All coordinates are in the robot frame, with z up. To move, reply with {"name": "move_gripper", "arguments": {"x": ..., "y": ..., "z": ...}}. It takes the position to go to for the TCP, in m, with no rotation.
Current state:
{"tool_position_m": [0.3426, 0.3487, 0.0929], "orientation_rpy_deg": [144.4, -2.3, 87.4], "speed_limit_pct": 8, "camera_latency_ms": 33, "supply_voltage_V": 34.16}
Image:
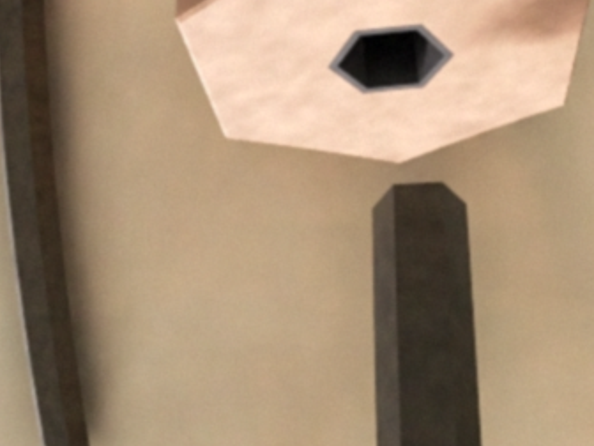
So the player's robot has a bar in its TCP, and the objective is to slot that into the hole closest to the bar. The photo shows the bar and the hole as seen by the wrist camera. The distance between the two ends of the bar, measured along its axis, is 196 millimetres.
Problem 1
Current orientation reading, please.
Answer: [144.4, -2.3, 87.4]

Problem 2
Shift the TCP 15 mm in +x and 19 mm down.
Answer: {"name": "move_gripper", "arguments": {"x": 0.3576, "y": 0.3487, "z": 0.0739}}
